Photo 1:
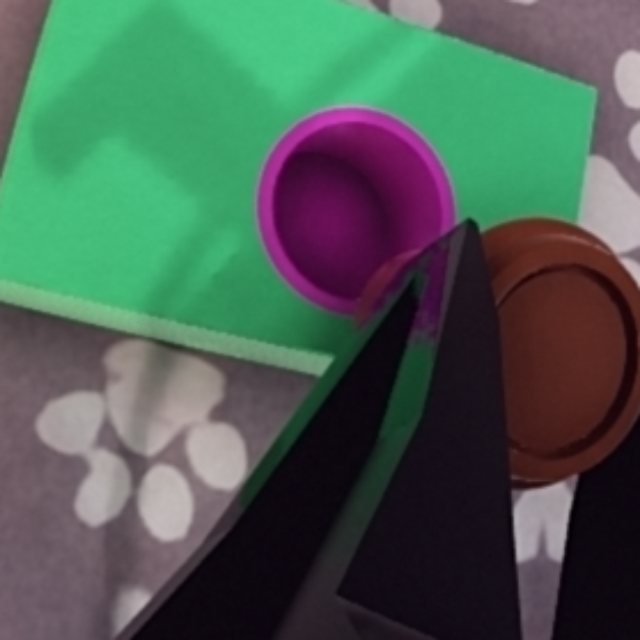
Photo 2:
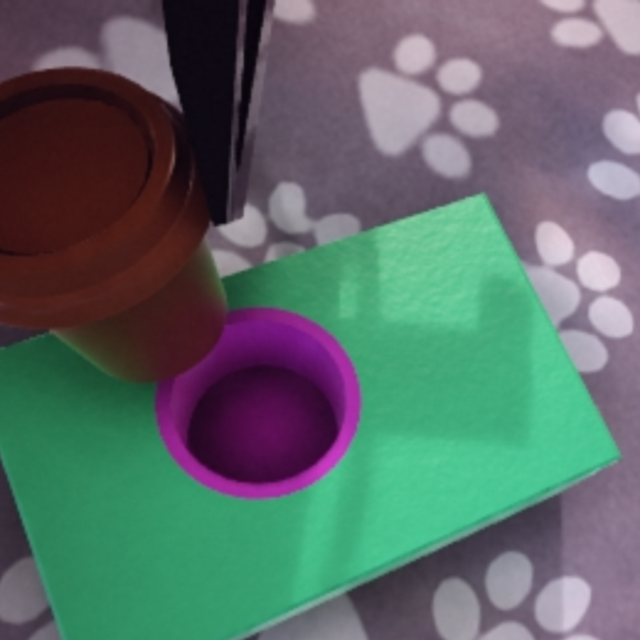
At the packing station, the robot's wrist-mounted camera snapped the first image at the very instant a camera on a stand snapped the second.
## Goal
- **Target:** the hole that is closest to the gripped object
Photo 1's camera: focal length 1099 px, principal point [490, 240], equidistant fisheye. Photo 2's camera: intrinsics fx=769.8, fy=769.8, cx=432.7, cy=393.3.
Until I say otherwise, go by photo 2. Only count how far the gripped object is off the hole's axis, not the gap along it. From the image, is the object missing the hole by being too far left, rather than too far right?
Yes
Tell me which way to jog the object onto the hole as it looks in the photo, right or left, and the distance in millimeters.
Right, 10.7 millimeters
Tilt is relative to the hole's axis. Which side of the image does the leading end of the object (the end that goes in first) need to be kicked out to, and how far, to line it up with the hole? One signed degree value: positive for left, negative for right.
9°
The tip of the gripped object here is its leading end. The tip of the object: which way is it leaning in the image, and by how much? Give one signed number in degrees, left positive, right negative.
-9°
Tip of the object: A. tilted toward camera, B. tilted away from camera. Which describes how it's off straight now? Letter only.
A
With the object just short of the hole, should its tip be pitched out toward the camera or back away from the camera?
Back away from the camera
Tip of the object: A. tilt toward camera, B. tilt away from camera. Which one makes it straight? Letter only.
B
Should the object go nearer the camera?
Yes
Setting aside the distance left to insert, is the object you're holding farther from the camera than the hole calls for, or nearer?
Farther
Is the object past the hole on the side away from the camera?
Yes
